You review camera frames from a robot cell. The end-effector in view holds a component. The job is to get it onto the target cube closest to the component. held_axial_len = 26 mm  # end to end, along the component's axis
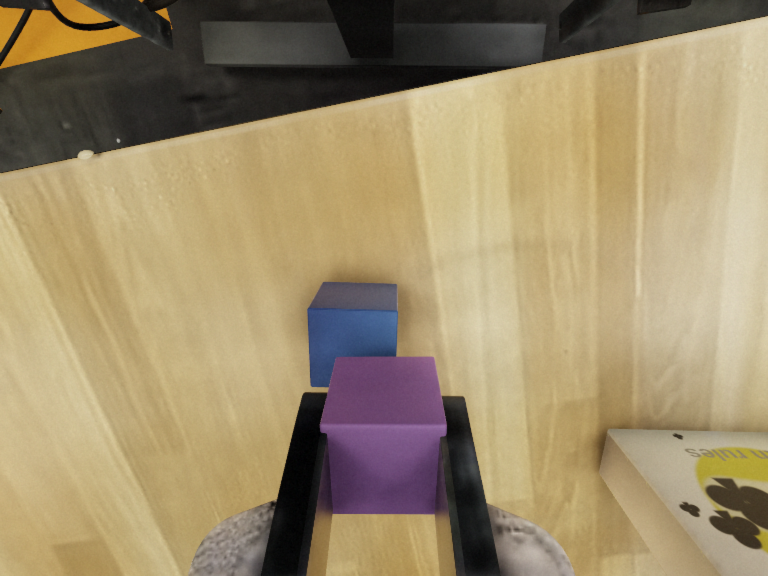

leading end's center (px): (385,395)
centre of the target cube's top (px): (352,350)
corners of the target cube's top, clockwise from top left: (306,307), (398,310), (395,391), (309,388)
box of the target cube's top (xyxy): [306, 307, 398, 391]
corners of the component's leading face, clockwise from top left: (335,355), (434,355), (431,432), (341,432)
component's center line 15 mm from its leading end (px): (384,436)
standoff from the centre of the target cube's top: 9.9 mm
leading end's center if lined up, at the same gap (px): (348,368)
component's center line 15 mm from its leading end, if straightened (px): (384,432)
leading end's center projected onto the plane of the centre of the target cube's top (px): (386,376)
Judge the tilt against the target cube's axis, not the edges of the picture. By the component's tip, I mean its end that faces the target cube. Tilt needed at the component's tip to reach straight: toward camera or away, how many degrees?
Away, 4.3°
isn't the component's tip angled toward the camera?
yes
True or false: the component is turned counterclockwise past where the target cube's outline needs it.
True
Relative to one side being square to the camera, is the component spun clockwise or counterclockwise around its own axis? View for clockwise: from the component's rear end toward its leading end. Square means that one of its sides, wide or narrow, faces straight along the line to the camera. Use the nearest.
counterclockwise
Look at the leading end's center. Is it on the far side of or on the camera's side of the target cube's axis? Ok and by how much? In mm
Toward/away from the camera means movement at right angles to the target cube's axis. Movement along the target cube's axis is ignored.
7.1 mm to the far side
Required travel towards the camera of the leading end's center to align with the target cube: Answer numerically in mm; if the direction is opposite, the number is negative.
+7.1
